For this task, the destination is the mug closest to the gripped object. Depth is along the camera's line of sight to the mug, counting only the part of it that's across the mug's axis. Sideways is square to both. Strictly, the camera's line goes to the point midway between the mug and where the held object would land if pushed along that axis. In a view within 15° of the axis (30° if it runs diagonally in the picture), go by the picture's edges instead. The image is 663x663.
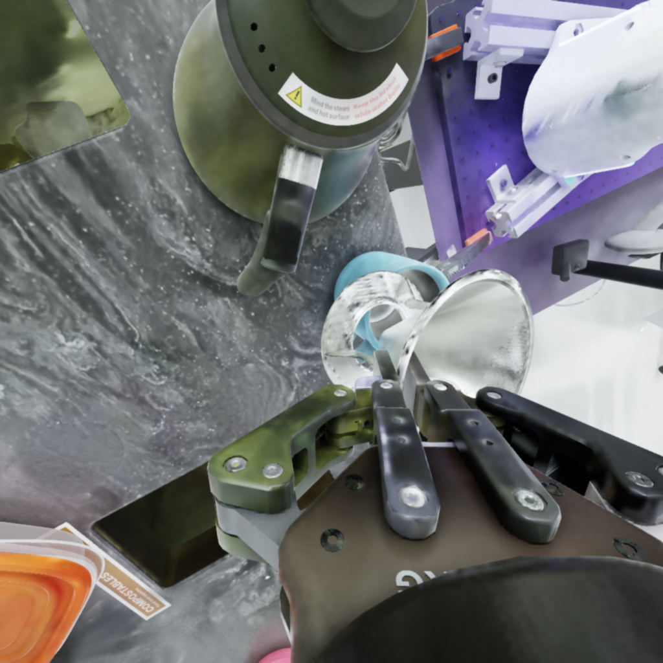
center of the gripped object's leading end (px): (378, 336)
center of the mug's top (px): (411, 313)
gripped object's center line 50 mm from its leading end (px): (428, 356)
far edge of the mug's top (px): (443, 335)
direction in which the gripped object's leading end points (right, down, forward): [-0.50, -0.23, 0.84]
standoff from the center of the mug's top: 16 mm
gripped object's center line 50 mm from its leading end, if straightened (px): (413, 364)
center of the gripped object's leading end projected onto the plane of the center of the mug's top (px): (369, 329)

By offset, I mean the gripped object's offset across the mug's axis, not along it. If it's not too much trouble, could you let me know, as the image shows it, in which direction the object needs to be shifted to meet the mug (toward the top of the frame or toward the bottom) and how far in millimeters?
Toward the top of the frame, 29 mm

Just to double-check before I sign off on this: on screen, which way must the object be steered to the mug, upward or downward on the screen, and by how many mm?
Upward, 29 mm

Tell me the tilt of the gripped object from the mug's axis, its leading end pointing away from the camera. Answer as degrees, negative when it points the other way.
-9

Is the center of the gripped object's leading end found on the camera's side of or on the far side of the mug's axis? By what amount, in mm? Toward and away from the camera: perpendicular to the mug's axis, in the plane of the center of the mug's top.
camera's side, 25 mm

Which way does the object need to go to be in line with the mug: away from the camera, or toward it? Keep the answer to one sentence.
It needs to go away from the camera.

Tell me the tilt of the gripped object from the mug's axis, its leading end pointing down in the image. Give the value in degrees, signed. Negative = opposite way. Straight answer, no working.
10
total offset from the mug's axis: 38 mm
